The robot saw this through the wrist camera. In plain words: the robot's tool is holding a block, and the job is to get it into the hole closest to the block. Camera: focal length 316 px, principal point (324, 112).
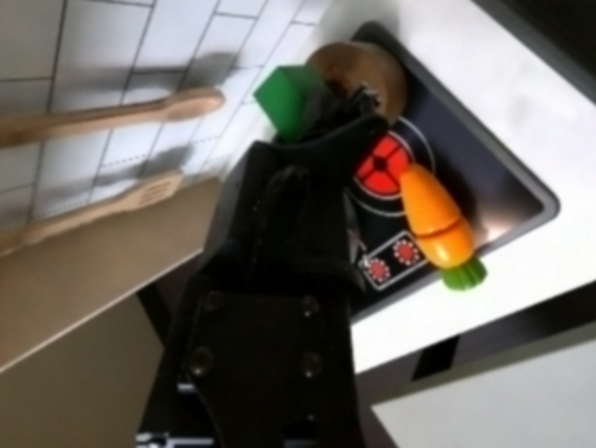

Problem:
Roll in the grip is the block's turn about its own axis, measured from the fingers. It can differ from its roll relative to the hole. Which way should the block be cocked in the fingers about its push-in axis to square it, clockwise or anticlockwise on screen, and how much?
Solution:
anticlockwise, 6.7°
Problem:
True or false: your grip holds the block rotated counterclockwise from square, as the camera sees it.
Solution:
False
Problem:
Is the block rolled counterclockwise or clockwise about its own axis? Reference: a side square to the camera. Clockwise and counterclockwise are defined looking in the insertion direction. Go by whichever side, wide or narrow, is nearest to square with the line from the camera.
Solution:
counterclockwise
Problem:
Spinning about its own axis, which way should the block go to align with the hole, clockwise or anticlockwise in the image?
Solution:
It should go anticlockwise.
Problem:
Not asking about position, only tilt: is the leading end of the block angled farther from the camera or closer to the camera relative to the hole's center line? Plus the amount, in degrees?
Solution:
farther, 5.9 deg
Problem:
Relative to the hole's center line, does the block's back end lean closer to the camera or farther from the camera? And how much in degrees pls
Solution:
closer, 5.9 deg
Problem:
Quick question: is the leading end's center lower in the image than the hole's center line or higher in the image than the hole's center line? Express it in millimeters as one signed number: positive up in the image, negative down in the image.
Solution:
1
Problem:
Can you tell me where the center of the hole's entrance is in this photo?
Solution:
(337, 95)
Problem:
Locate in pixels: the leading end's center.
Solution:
(315, 99)
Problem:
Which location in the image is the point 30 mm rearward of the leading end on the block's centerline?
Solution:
(289, 105)
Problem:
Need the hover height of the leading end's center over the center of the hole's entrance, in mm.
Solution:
27 mm
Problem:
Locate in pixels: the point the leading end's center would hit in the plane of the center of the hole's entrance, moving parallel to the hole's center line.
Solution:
(336, 94)
